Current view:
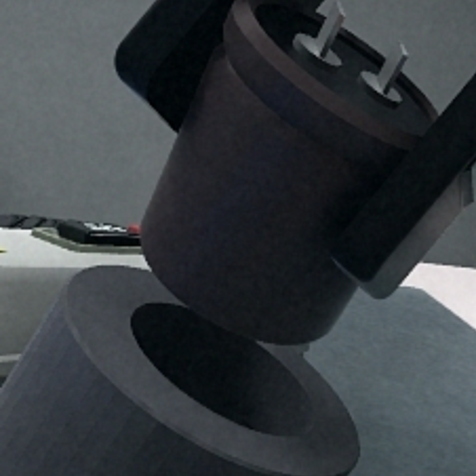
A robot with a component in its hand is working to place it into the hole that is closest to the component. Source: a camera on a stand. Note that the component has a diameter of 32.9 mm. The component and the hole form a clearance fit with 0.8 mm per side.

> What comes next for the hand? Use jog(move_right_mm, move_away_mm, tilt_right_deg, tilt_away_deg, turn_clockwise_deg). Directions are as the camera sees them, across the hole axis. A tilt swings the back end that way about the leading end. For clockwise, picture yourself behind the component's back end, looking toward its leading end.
jog(6.6, 0.5, 5, 12, 0)
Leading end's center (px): (242, 277)
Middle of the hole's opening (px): (229, 368)
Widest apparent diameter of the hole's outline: 212 px
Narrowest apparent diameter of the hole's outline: 82 px
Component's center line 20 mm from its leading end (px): (294, 178)
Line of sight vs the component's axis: 59°
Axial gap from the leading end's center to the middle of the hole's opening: 15.3 mm
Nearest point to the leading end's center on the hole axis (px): (277, 301)
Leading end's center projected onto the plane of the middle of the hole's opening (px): (194, 347)
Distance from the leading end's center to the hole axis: 6.6 mm
